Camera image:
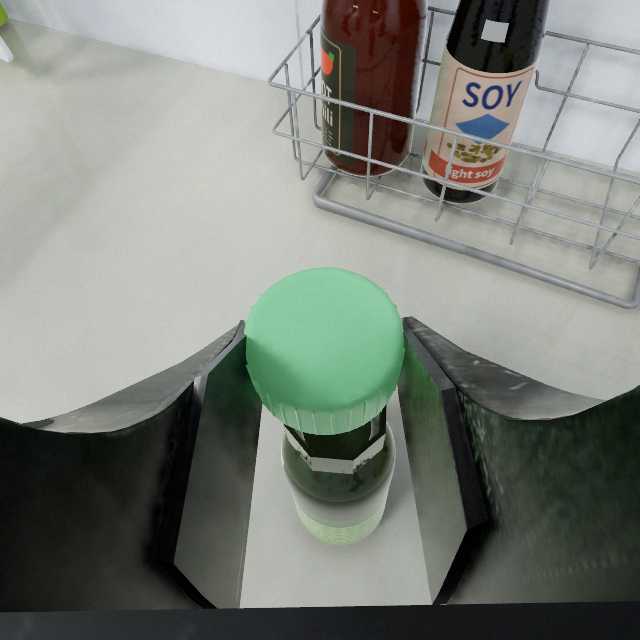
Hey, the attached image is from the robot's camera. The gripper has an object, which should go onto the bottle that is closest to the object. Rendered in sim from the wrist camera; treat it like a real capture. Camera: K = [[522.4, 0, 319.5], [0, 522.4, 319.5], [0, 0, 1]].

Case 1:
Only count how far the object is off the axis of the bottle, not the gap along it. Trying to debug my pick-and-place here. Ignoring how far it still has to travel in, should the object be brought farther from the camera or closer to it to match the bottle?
Closer

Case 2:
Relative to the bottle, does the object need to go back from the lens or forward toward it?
Forward toward the lens, 2.1 mm.

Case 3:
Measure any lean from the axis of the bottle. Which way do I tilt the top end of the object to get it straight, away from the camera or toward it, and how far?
Away from the camera, 2 degrees

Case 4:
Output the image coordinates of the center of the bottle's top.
(336, 408)

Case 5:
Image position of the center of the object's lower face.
(325, 364)

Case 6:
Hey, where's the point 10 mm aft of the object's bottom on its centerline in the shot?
(324, 346)

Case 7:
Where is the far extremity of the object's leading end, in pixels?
(321, 301)

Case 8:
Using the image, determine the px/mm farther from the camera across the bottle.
3.3

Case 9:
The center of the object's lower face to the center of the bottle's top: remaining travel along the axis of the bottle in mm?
25.5 mm

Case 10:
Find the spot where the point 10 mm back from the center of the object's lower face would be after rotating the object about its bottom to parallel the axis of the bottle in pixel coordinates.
(323, 345)

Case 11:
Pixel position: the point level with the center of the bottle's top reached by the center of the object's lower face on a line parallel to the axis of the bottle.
(328, 402)

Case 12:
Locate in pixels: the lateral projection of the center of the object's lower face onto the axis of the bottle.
(334, 371)
